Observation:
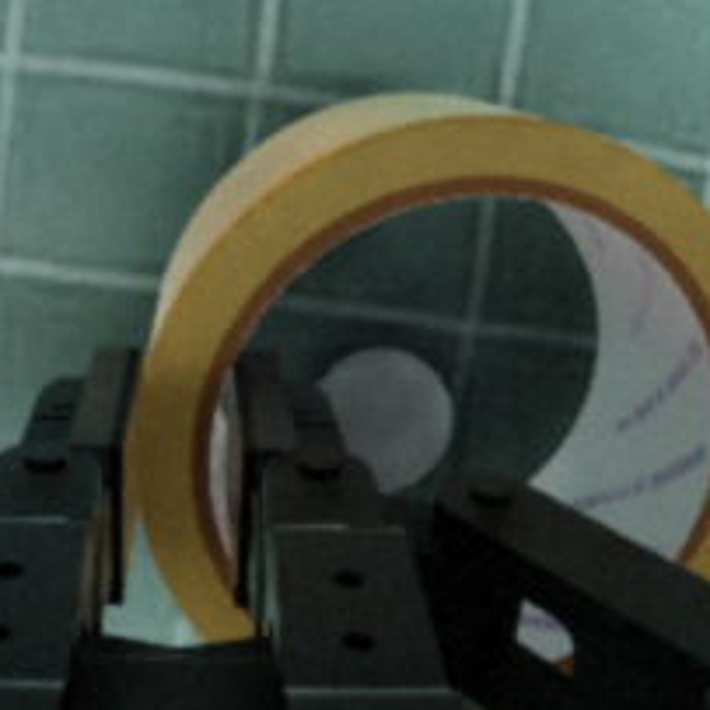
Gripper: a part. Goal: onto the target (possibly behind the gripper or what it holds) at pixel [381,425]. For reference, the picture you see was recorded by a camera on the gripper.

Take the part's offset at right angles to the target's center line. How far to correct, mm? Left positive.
4 mm

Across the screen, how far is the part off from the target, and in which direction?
4 mm to the right

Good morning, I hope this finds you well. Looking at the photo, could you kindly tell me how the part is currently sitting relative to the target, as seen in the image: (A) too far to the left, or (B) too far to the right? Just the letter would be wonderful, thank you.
B

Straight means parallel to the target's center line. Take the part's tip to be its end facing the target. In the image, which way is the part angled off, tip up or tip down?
Tip up

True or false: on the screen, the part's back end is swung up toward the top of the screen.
False

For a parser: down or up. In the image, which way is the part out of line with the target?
up

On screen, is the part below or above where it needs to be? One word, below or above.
above
